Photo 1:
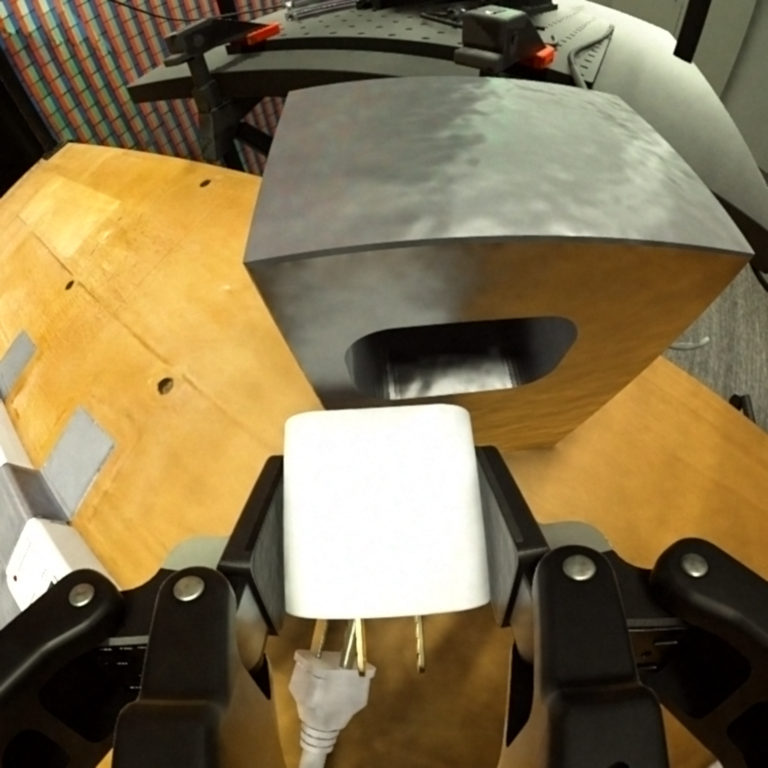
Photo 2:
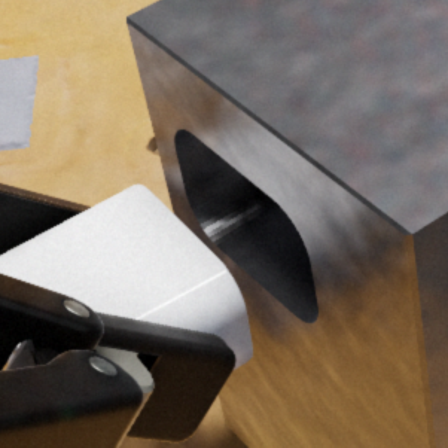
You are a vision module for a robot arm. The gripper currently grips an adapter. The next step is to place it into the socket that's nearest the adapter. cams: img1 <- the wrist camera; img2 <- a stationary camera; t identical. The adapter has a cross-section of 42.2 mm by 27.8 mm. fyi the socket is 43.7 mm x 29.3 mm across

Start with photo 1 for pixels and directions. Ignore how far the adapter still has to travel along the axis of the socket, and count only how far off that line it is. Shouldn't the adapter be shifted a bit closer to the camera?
Yes

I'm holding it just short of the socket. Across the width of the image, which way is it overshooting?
To the left.

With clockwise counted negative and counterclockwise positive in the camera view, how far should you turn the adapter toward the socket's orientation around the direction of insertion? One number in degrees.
+2.7°

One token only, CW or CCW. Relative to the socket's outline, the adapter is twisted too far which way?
CW
